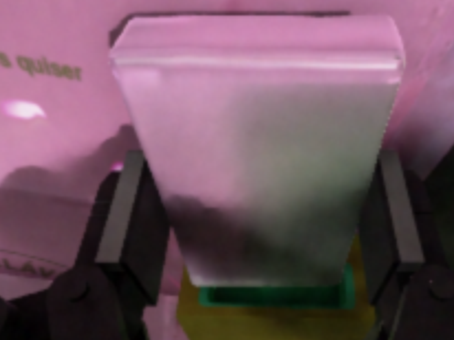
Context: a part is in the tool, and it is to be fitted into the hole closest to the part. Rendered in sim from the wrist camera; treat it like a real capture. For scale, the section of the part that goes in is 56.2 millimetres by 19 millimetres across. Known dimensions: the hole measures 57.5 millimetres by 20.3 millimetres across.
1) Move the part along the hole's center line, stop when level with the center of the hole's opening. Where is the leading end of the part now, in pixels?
(266, 284)

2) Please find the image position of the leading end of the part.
(266, 267)

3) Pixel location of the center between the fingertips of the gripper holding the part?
(263, 180)

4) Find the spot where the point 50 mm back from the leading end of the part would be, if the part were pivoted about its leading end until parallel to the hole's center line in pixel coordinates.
(264, 167)

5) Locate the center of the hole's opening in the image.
(277, 283)

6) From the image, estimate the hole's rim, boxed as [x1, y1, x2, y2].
[206, 261, 347, 306]

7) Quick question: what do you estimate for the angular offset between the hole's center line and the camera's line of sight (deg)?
30°

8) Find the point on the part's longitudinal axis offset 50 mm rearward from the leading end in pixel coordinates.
(262, 161)

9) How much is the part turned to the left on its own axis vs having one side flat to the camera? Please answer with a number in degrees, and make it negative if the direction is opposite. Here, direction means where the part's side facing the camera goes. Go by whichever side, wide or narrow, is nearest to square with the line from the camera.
2

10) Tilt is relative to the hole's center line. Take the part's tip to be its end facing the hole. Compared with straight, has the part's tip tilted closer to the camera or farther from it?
Closer to the camera.

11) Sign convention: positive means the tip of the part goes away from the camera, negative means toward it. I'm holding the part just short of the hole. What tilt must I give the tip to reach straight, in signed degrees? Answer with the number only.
3

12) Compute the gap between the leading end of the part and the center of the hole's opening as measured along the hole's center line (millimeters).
13 mm

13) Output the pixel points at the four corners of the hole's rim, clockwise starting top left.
(211, 261), (343, 264), (347, 306), (206, 303)

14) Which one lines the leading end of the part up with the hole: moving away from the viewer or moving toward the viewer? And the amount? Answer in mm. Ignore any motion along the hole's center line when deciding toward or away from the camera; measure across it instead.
Away, 1 mm
